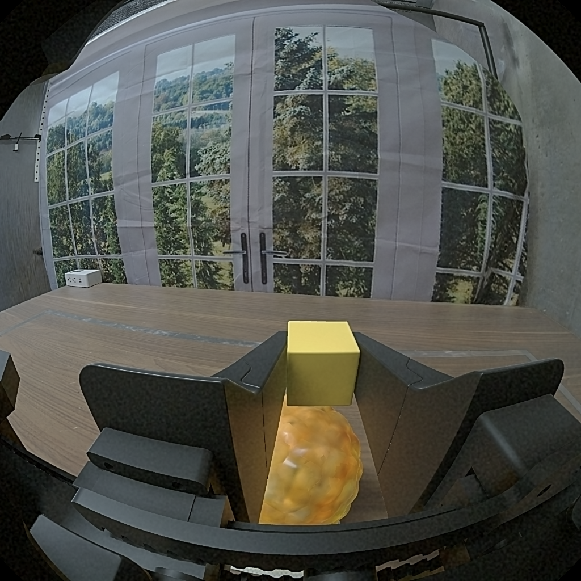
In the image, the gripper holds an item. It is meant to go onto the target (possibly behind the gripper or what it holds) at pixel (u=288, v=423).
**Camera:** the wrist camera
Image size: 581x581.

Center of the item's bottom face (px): (317, 387)
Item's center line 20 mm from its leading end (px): (320, 345)
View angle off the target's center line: 45 degrees
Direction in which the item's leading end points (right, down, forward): [-0.01, 0.95, 0.31]
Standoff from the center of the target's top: 22.2 mm
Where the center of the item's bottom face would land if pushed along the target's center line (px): (314, 424)

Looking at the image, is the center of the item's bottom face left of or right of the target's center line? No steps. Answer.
Right

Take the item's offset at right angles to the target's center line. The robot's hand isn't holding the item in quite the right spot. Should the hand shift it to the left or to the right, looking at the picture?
It should shift it to the left.

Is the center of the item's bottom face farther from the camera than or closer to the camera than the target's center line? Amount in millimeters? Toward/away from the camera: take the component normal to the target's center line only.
Closer, 0.3 mm

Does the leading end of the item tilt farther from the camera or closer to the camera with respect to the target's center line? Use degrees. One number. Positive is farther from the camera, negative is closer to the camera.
1

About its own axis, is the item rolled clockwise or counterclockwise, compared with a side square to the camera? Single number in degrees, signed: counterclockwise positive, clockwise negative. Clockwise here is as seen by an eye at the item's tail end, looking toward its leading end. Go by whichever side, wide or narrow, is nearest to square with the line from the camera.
7
